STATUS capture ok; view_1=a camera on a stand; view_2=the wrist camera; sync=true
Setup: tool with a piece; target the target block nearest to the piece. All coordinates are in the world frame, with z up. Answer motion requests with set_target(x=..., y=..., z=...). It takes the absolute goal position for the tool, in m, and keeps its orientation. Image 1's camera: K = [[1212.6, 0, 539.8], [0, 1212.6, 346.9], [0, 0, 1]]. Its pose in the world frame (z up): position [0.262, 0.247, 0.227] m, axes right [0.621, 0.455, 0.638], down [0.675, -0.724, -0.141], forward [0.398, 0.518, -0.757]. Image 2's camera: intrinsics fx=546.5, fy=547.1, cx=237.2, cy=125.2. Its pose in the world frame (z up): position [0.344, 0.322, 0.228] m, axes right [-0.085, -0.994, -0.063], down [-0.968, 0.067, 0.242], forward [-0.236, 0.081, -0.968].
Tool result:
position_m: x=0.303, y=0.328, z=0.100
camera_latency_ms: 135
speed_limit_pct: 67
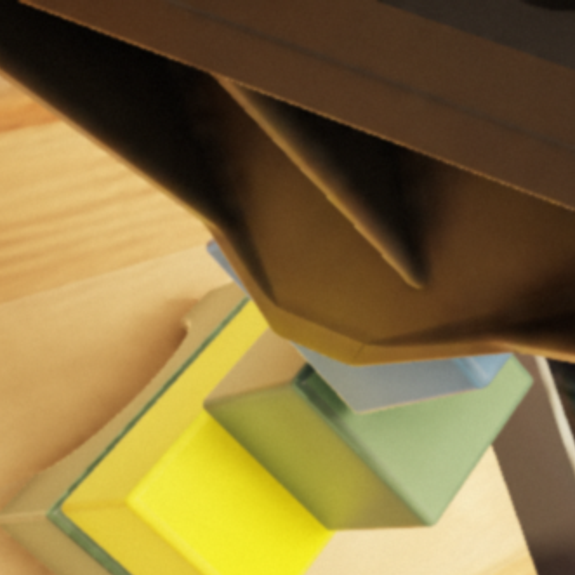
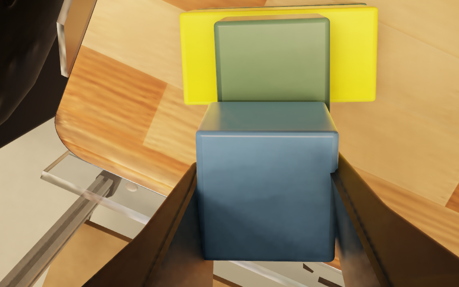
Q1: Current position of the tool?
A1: x=0.303, y=0.328, z=0.100

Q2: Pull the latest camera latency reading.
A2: 135 ms

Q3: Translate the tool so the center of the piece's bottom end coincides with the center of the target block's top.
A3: set_target(x=0.323, y=0.325, z=0.097)
